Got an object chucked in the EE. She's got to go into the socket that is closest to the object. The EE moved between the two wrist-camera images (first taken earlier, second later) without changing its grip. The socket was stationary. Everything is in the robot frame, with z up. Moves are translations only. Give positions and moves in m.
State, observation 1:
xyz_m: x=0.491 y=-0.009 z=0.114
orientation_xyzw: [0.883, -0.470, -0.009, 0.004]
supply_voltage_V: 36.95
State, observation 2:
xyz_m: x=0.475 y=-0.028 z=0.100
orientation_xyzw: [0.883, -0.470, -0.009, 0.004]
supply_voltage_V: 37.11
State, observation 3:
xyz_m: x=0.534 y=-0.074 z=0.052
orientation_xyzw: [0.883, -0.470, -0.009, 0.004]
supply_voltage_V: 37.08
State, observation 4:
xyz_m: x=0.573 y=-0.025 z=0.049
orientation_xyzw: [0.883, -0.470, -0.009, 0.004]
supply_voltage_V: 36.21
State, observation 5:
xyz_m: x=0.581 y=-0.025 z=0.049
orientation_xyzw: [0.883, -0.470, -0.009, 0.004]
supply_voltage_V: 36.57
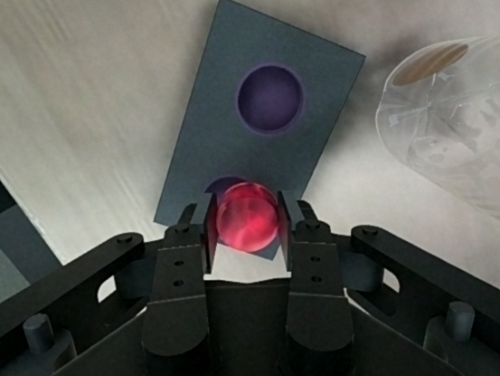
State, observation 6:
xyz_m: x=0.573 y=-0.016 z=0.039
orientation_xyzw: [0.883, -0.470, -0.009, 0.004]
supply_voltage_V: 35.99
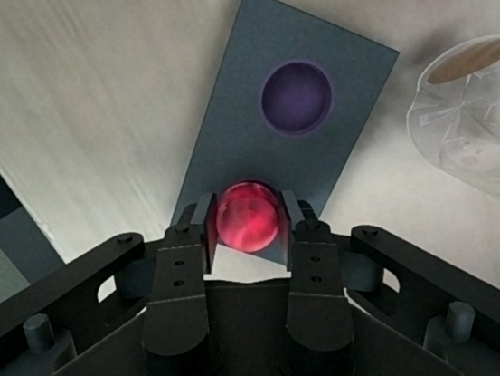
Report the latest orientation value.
[0.883, -0.470, -0.009, 0.004]
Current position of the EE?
x=0.573 y=-0.016 z=0.039
